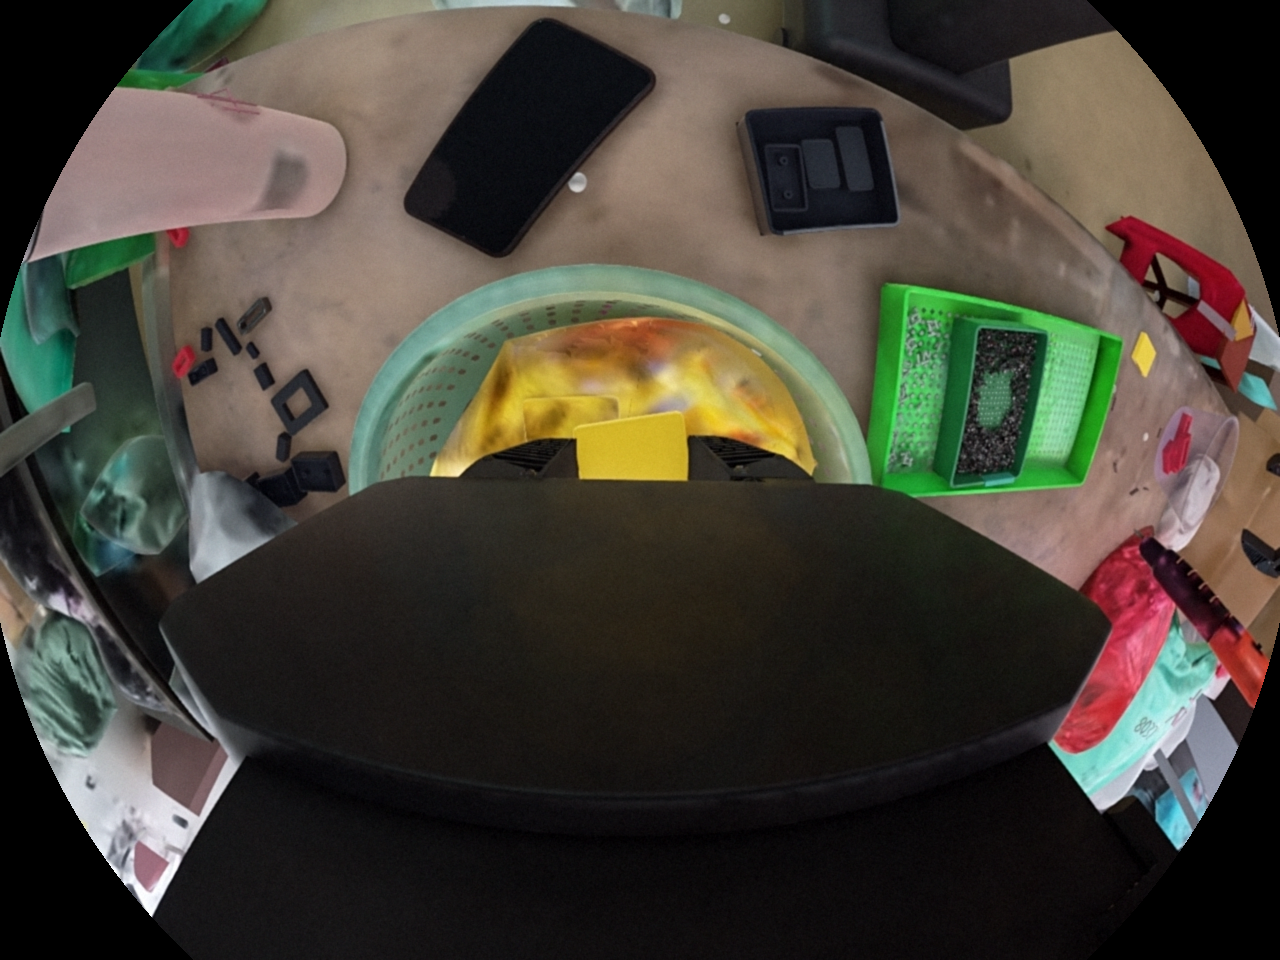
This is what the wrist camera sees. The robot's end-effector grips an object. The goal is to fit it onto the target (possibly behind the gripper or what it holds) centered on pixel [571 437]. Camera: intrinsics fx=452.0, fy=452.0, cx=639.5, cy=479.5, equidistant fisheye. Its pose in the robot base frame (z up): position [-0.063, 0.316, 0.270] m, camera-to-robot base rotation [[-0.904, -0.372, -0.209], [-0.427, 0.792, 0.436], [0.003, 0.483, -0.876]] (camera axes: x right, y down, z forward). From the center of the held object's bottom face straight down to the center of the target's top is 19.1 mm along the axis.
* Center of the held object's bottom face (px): (633, 459)
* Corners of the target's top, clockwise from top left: (520, 403), (618, 399), (621, 470), (529, 472)
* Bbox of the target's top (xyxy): [520, 399, 621, 472]
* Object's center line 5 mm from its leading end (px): (633, 462)
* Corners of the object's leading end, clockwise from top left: (574, 426), (681, 410), (691, 493), (588, 507)
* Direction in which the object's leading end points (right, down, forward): [0.00, -0.25, 0.97]
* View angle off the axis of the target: 25°
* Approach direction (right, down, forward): [0.00, -0.48, 0.88]
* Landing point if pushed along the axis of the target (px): (634, 439)
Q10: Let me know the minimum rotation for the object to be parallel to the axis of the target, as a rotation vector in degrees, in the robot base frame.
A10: [-13, -6, 0]
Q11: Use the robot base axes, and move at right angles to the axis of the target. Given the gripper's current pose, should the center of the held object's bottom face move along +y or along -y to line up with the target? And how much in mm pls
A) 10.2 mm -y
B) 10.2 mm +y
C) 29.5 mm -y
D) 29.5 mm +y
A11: B
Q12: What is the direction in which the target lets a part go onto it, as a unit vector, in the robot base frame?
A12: [0.00, 0.00, -1.00]
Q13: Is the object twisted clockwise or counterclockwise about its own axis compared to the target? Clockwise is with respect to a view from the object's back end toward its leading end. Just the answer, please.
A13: Counterclockwise
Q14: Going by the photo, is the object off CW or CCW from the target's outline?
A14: It's off 7° CCW.
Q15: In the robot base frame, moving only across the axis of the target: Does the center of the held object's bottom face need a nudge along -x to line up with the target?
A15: No
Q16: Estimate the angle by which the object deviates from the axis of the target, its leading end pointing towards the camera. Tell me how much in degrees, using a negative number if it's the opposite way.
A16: -14
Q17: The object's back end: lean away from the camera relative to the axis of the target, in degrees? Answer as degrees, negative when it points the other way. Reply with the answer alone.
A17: -14
